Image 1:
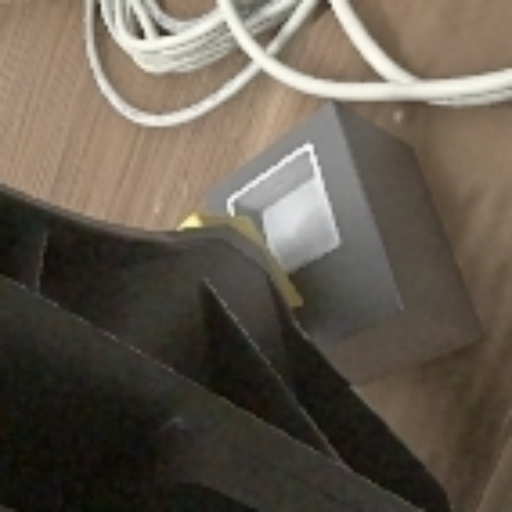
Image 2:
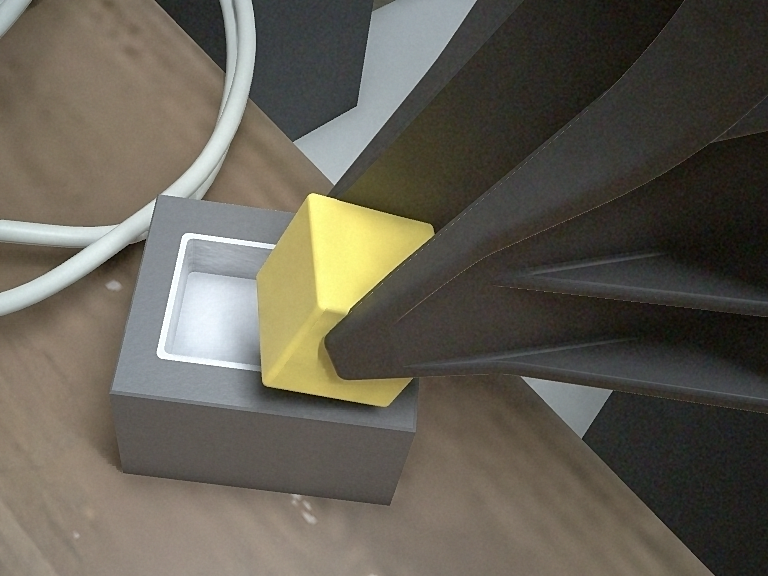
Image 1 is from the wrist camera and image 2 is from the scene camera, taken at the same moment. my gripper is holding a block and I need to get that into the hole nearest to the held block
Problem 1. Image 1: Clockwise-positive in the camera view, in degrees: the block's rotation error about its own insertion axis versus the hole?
-9°
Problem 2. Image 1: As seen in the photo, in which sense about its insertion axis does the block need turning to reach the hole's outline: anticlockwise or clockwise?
clockwise
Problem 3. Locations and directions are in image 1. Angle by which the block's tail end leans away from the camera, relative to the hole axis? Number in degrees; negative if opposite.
-20
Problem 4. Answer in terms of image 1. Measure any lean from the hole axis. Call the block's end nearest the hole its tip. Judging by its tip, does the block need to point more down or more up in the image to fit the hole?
down
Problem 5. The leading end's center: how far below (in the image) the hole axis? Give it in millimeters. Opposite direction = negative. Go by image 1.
19
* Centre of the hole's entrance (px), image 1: (278, 220)
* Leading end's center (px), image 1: (238, 288)
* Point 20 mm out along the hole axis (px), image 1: (222, 198)
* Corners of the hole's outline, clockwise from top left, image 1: (230, 201), (307, 147), (335, 242), (250, 291)
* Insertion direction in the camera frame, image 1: [0.74, 0.21, 0.64]
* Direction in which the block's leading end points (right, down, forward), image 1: [0.53, -0.03, 0.85]
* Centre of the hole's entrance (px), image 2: (244, 302)
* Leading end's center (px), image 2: (320, 342)
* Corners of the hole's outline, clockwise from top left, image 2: (188, 237), (320, 255), (305, 371), (162, 353)
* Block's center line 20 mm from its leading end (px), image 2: (368, 278)
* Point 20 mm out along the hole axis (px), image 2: (247, 243)
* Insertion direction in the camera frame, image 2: [-0.13, 0.54, 0.83]
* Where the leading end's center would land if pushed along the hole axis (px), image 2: (316, 361)
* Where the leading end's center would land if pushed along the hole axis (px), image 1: (259, 293)
